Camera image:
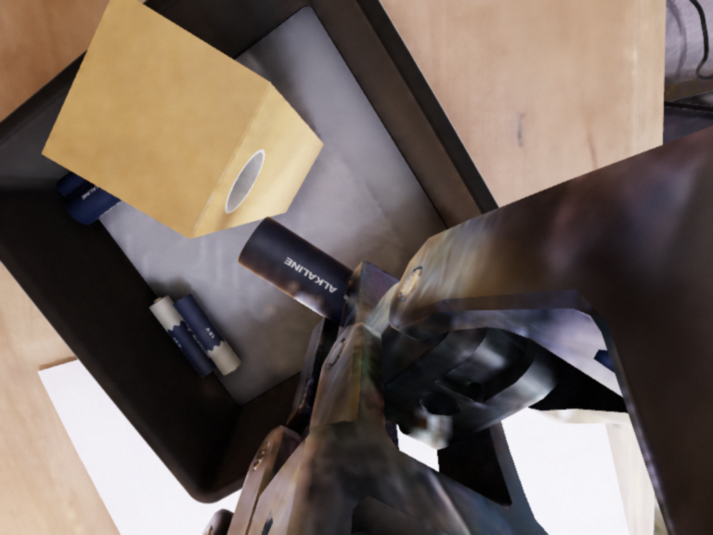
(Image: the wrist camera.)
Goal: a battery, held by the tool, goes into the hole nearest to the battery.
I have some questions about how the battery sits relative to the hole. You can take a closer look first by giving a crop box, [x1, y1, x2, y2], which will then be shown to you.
[90, 50, 360, 320]
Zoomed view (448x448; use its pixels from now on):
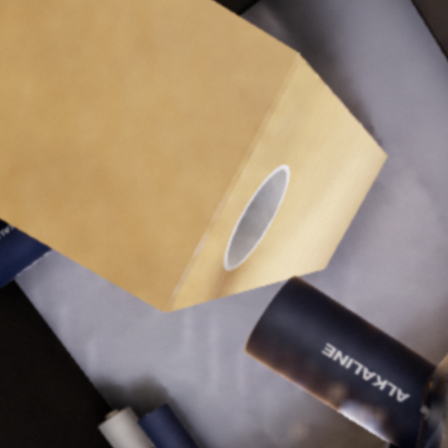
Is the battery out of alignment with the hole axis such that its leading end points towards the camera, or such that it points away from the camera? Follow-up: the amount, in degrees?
towards, 2.2°
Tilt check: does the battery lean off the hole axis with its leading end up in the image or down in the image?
up
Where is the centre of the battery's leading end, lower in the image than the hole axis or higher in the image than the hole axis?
lower
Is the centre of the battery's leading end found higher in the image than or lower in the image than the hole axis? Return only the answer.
lower
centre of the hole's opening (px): [257, 218]
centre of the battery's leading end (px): [269, 313]
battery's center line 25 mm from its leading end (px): [407, 400]
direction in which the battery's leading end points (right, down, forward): [-0.84, -0.54, -0.11]
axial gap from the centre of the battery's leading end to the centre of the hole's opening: 8 mm
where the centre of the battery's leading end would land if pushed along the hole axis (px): [220, 284]
